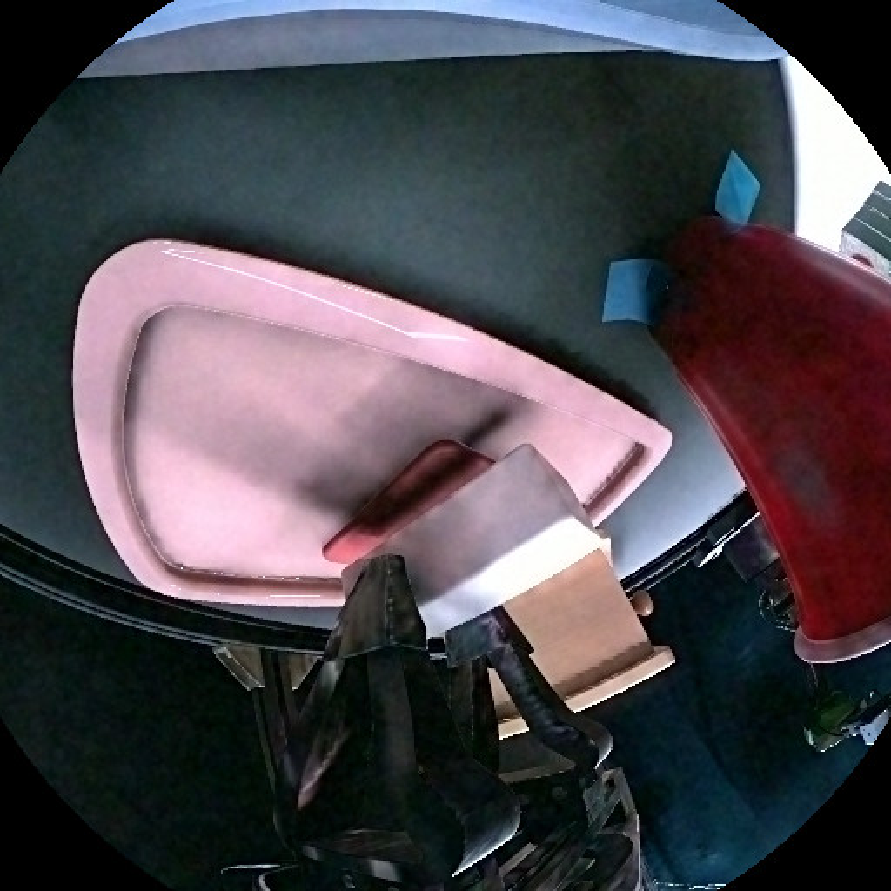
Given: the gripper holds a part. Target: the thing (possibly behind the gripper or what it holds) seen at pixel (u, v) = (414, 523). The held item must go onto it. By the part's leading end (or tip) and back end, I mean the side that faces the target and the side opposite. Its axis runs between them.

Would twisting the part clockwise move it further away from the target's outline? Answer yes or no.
Yes
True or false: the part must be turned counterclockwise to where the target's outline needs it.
True
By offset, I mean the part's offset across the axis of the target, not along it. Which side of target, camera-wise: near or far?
Near.
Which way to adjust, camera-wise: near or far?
Far.
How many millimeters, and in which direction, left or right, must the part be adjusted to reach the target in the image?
11.1 mm, left
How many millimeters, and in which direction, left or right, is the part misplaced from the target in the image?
11.1 mm, right
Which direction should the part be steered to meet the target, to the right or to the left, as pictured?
It should be steered to the left.
